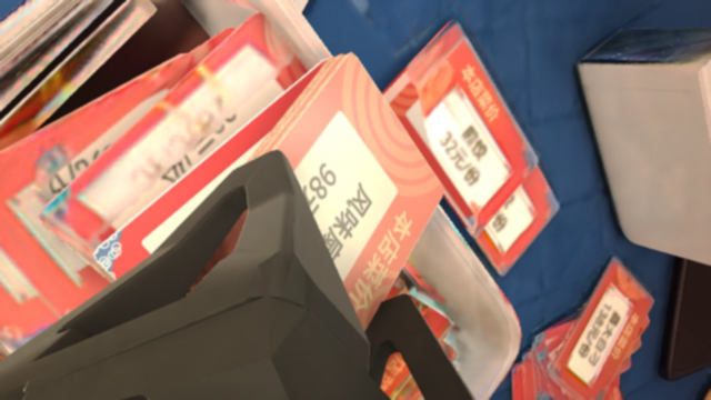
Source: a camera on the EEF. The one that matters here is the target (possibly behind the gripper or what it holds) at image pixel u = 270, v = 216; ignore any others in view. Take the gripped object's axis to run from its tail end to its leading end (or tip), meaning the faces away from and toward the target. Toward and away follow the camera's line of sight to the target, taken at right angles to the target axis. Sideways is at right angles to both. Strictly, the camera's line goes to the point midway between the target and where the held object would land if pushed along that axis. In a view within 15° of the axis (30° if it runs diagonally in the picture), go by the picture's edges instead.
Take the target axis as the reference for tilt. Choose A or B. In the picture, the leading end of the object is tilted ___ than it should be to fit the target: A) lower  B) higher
A

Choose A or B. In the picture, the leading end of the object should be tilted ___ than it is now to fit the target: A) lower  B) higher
B

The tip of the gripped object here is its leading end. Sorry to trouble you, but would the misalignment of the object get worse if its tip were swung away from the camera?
No

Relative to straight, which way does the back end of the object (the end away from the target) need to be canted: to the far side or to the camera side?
Camera side

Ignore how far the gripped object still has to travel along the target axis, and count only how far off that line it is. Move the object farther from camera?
No

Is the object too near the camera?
No

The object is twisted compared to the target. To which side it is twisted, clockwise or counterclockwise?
Counterclockwise

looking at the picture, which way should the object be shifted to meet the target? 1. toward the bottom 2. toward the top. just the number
2
